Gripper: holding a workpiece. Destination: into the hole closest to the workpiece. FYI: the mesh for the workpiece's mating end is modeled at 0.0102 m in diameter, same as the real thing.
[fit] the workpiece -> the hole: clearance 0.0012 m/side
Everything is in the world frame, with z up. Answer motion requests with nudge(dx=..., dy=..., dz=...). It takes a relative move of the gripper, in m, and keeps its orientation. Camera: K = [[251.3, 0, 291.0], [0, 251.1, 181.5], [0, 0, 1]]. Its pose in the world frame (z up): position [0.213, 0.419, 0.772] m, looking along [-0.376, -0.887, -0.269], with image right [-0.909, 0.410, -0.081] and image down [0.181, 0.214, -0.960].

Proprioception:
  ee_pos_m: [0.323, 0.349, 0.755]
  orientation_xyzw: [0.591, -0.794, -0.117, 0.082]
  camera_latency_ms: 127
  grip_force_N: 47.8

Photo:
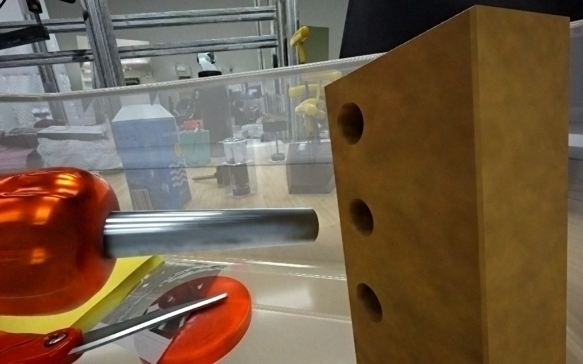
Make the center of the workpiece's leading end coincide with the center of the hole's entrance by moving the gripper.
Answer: nudge(dx=-0.017, dy=0.000, dz=-0.002)
